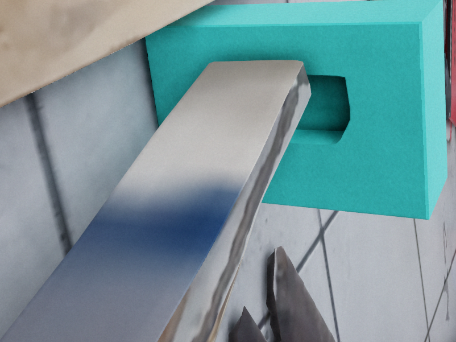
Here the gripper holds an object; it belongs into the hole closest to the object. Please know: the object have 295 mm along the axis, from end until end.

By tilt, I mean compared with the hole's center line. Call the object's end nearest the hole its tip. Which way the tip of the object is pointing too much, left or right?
It points too much to the left.
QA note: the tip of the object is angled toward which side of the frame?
Left
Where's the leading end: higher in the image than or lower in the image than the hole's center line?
Higher
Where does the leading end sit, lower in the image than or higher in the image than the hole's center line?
Higher
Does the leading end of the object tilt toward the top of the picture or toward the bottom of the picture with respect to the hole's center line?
Up
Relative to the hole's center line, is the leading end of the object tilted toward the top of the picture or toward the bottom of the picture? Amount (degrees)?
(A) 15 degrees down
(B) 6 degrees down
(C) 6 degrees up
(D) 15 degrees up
D
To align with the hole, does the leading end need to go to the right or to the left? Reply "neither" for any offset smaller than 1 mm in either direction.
Right
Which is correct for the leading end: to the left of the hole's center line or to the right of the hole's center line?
Left
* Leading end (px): [260, 87]
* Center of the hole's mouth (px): [295, 109]
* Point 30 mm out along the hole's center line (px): [259, 143]
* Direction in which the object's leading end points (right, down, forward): [0.33, -0.56, 0.76]
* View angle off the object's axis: 38 degrees
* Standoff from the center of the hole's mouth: 6.8 mm
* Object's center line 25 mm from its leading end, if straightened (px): [226, 113]
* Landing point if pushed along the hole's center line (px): [268, 80]
